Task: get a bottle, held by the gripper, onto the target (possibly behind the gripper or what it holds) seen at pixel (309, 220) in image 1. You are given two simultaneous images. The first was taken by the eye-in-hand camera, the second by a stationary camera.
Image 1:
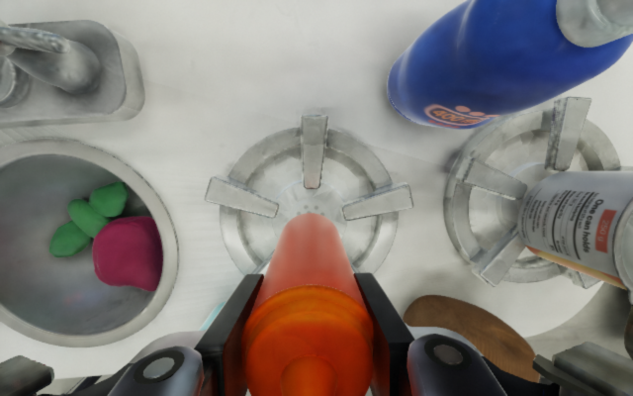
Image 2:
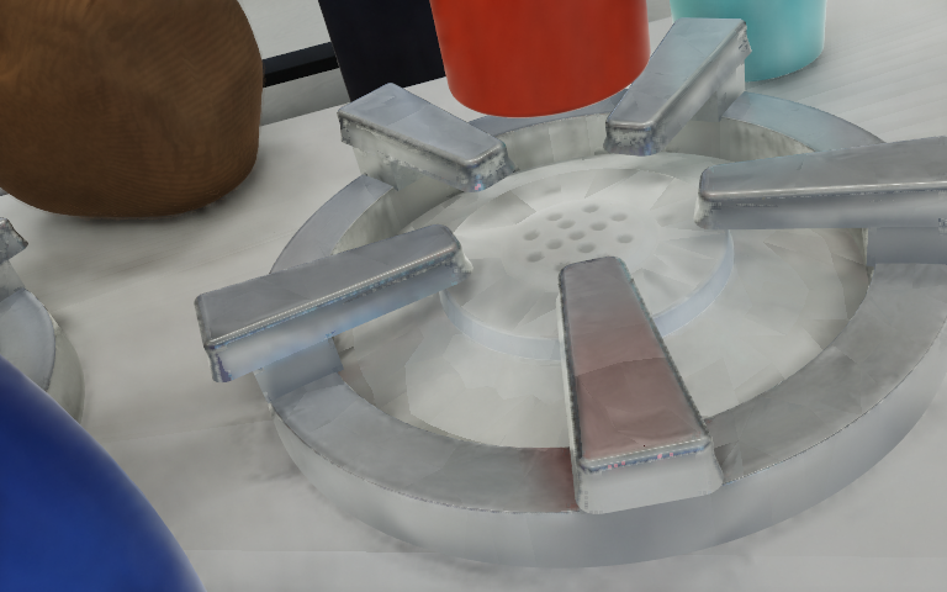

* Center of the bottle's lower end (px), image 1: [310, 241]
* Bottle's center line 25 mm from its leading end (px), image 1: [309, 257]
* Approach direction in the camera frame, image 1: [-0.04, -0.17, 0.99]
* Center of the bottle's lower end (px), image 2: [548, 70]
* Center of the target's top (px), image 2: [577, 233]
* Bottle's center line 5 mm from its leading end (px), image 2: [544, 44]
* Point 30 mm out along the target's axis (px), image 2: [553, 89]
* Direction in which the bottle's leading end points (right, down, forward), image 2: [0.19, 0.77, 0.61]
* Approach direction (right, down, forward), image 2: [0.21, 0.79, 0.58]
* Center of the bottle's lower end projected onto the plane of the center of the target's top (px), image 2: [573, 219]
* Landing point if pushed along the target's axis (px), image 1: [309, 226]
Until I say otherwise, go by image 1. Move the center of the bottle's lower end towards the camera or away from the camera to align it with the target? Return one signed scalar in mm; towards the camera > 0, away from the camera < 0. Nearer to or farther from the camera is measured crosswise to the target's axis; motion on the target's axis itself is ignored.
+5.0
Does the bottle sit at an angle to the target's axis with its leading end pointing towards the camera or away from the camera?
Away
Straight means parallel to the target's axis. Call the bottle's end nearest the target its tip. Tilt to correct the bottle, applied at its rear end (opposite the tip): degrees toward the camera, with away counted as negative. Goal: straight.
-2°
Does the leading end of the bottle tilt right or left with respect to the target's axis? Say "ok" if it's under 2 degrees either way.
ok
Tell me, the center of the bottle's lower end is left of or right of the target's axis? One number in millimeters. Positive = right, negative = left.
-0.4
